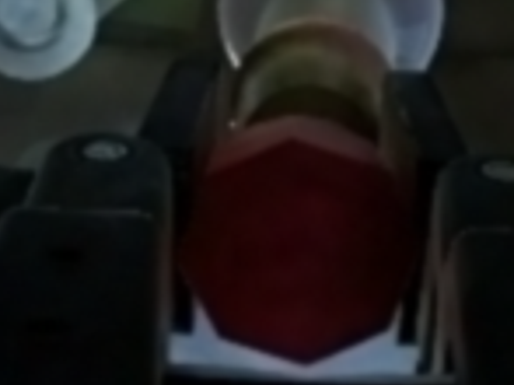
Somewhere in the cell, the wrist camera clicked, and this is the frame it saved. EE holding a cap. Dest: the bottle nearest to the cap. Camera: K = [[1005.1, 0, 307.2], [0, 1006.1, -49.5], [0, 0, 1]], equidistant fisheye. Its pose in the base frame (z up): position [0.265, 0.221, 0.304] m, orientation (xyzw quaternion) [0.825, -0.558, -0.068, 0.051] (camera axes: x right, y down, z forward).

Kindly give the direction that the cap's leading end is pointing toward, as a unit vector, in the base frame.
[-0.17, 0.01, -0.99]

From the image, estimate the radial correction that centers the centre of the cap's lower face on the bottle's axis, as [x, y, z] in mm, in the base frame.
[0.5, 0.1, 0.0]

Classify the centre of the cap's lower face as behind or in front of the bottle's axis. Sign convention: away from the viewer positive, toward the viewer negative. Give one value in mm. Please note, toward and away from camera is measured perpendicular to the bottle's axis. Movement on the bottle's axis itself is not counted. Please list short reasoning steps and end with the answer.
Leading end at [298, 217], bottle at [308, 150]
Gap along the axis ≈ 20.7 mm
Pushed straight on, it lands at [308, 153]
Its miss has a component of 3.4 px away from the viewer
Scale that way ≈ 7.01 px/mm
Offset = 3.4 / 7.01 = 0.5 mm
=> 0.5

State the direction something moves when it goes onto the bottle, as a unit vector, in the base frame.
[0.00, 0.00, -1.00]

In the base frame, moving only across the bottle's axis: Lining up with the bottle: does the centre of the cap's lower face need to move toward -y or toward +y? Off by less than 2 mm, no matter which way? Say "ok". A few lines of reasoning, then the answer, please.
Move to the right ≈ 0.0 mm, along [0.23, -0.97, 0.00]
Move away from the viewer ≈ -0.5 mm, along [-0.97, -0.23, 0.00]
y: 0.0 × -0.97 + -0.5 × -0.23 = 0.1 mm
=> ok

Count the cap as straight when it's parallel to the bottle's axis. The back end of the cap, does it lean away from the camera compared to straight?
No

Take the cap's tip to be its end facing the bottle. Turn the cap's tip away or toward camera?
toward

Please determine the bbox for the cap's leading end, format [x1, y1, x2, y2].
[194, 116, 400, 312]

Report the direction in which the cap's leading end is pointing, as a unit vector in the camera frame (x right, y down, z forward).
[-0.02, -0.01, 1.00]

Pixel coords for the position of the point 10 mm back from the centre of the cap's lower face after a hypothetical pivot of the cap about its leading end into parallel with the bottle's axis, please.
[291, 256]
